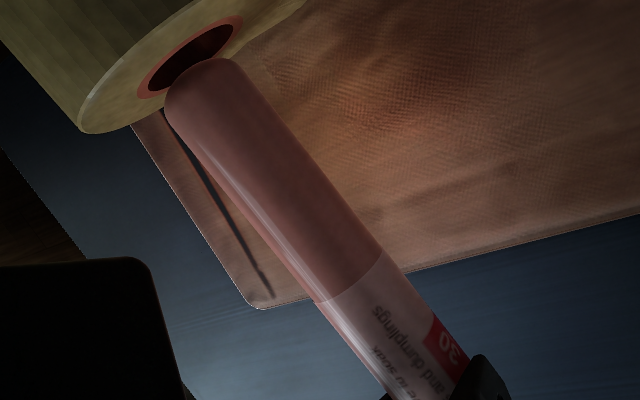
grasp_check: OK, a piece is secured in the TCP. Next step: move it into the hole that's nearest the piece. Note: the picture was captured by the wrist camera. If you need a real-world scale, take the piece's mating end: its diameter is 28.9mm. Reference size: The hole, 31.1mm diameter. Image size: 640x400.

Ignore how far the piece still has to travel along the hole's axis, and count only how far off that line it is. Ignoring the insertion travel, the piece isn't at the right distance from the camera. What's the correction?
Bring it closer to the camera.
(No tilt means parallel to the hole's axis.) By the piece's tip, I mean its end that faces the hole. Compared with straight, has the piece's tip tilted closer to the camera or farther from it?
Farther from the camera.
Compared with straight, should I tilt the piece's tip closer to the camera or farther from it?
Closer to the camera.
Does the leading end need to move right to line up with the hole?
yes
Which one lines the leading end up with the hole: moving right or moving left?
right
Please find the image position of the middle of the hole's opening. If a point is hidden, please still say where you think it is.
(191, 58)
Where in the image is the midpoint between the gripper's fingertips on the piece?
(449, 379)
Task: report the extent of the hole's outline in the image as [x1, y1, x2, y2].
[147, 24, 233, 91]
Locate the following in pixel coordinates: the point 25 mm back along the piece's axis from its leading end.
(239, 137)
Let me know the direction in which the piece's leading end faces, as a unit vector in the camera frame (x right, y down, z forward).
[-0.61, -0.78, -0.11]
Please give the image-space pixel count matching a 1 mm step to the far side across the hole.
0.8
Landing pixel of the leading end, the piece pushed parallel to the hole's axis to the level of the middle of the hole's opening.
(186, 70)
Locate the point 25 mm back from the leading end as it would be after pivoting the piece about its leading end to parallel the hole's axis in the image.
(239, 137)
